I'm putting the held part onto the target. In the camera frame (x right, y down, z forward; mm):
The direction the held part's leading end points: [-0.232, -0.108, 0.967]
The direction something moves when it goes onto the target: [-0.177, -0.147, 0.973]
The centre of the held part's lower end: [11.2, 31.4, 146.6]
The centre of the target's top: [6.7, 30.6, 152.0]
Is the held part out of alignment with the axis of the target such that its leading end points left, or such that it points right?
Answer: left
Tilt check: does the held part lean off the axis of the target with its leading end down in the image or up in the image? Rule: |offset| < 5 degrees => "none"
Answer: none
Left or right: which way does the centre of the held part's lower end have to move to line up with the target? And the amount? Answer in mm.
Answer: left, 4 mm
